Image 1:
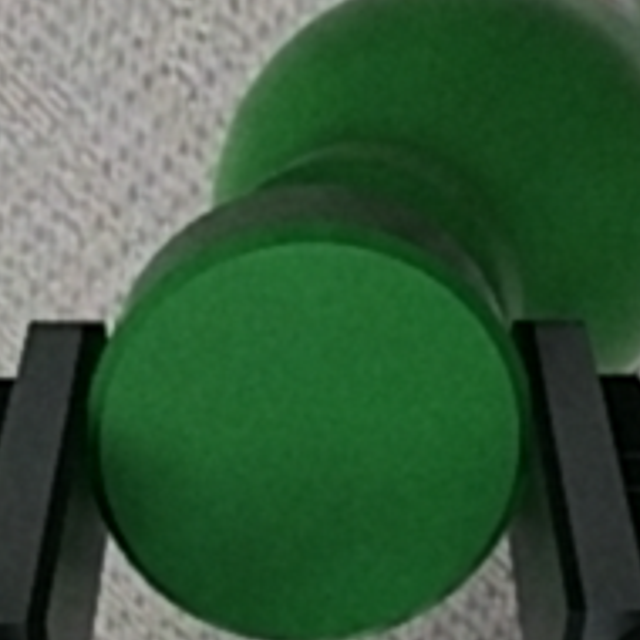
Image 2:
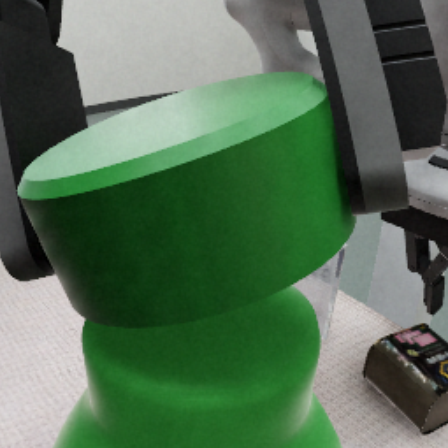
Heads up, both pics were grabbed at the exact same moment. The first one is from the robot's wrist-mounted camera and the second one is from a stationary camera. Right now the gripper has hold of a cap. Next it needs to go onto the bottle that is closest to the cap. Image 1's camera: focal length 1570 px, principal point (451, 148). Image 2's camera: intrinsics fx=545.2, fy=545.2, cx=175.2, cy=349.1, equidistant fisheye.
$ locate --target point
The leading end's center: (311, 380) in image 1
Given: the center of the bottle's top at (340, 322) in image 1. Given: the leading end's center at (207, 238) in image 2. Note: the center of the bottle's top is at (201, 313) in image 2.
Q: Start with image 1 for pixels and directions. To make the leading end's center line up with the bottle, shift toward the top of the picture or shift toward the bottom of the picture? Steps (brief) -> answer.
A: Leading end at (311, 380), bottle at (340, 322)
Gap along the axis ≈ 10.1 mm
Pushed straight on, it lands at (340, 349)
Its miss has a component of 27.1 px toward the bottom of the picture
Scale that way ≈ 9.09 px/mm
Offset = 27.1 / 9.09 = 3.0 mm
Answer: Up
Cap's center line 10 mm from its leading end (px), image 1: (311, 415)
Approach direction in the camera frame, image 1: [0.22, -0.19, 0.96]
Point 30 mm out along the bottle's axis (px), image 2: (204, 95)
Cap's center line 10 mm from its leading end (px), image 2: (183, 170)
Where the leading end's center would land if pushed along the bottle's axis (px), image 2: (205, 302)
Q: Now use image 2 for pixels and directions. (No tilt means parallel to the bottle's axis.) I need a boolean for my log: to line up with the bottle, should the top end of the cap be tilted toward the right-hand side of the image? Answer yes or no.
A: yes
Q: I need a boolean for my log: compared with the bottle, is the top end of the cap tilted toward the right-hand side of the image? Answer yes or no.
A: no
